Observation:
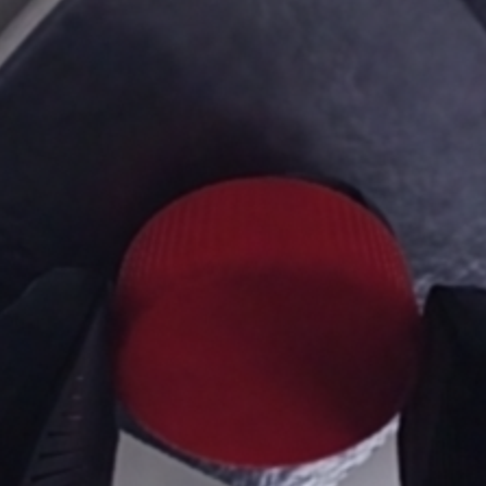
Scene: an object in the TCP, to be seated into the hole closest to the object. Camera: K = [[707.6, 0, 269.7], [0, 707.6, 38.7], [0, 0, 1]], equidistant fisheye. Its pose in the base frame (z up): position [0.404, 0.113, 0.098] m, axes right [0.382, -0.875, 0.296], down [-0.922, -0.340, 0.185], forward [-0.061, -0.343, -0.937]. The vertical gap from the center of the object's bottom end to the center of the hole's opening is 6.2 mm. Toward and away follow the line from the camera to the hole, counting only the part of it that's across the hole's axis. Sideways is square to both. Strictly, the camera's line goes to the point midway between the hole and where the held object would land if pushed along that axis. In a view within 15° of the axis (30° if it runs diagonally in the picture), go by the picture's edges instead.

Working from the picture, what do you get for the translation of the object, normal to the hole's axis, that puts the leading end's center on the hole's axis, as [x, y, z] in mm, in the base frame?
[-2.0, -4.8, 0.0]
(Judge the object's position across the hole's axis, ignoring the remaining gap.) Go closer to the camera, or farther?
Farther.
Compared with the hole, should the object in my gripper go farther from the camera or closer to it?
It should go farther from the camera.
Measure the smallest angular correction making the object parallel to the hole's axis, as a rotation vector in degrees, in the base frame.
[12, 13, 0]
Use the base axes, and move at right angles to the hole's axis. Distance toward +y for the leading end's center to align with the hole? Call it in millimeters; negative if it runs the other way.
-4.8
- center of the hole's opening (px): (278, 296)
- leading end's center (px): (263, 301)
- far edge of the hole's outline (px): (327, 378)
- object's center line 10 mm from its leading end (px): (265, 368)
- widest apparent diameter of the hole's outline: 266 px
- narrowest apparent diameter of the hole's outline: 213 px
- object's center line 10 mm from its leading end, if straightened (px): (295, 355)
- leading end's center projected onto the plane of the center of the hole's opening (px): (247, 273)
